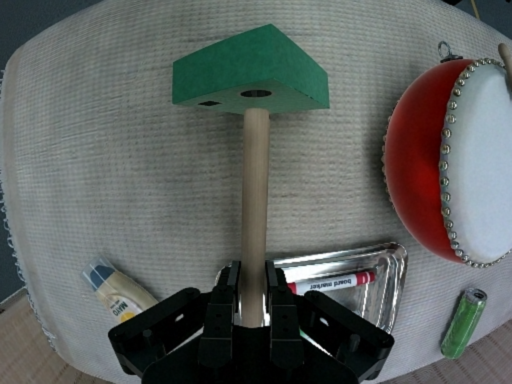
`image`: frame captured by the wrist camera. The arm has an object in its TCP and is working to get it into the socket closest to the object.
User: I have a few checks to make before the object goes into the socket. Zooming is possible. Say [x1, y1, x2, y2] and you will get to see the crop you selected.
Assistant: [170, 30, 330, 190]
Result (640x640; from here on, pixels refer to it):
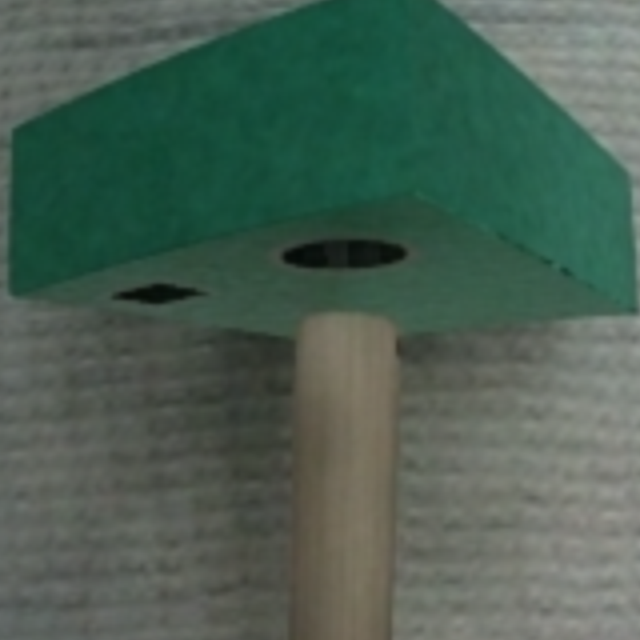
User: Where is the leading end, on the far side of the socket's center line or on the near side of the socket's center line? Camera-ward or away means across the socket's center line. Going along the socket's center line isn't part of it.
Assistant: near side
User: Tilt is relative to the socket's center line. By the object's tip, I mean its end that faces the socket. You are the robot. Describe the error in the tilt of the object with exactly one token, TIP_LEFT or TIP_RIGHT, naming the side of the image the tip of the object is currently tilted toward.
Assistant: TIP_RIGHT
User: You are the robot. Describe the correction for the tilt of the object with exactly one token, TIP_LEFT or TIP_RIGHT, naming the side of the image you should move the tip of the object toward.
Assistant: TIP_LEFT
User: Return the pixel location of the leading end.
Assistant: (348, 317)
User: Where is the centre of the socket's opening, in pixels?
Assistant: (344, 255)
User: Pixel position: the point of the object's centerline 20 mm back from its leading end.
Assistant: (345, 440)
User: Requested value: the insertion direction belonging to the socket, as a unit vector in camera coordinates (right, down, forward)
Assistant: [-0.03, -0.99, -0.17]
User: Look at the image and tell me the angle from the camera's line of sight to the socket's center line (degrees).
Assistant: 76
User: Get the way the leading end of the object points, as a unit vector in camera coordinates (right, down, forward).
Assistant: [0.03, -0.98, -0.17]
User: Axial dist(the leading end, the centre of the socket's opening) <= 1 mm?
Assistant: no
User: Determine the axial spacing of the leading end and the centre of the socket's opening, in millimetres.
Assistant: 12.9
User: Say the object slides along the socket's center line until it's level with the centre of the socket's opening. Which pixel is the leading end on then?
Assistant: (346, 241)
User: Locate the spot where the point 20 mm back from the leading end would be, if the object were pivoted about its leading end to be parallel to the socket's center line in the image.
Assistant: (352, 440)
